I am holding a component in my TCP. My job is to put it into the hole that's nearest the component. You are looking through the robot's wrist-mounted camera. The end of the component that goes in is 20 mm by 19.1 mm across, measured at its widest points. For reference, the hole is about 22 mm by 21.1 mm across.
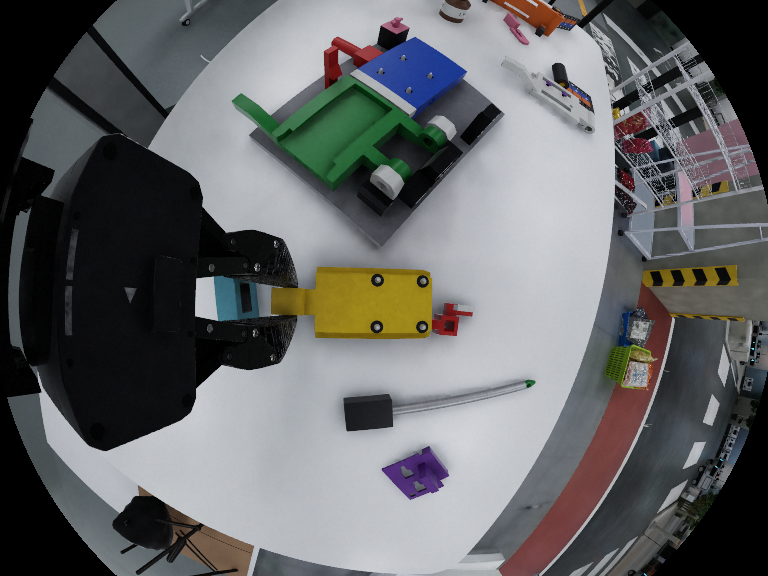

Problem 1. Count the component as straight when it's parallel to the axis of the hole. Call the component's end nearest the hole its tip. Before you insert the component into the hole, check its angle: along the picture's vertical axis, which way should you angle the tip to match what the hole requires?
Down
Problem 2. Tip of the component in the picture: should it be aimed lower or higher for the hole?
lower
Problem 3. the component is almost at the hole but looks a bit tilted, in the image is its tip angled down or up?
its tip is angled up.
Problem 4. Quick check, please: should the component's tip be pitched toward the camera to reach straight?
Yes
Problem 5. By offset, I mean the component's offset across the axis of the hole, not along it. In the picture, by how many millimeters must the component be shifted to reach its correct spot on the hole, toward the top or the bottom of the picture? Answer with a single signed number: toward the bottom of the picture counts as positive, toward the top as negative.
-5.5 mm
